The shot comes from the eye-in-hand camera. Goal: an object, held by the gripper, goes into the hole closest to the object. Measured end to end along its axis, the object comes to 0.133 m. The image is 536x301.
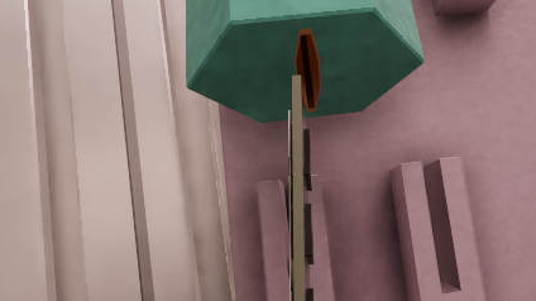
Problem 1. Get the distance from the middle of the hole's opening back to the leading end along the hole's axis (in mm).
8.5 mm

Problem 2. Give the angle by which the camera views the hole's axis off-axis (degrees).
62°

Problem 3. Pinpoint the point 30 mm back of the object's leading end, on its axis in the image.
(303, 265)

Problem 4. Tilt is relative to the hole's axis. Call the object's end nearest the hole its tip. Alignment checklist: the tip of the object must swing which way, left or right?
left

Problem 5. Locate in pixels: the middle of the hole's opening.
(308, 75)

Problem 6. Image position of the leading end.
(300, 109)

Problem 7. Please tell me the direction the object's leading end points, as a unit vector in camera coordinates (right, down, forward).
[-0.06, -0.91, 0.42]

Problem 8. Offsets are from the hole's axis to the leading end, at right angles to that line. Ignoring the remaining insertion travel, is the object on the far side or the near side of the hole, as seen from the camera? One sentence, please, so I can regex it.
It is on the near side.

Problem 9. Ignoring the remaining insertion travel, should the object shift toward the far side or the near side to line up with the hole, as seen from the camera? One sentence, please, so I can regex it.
It should shift toward the far side.

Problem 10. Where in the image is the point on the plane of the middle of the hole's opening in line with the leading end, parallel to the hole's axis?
(296, 73)

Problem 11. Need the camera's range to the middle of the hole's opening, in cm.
11.5 cm

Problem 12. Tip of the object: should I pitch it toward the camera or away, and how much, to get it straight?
Away, 2°

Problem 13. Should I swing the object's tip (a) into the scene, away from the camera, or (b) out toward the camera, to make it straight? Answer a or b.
a

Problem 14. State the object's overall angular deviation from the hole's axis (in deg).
5°
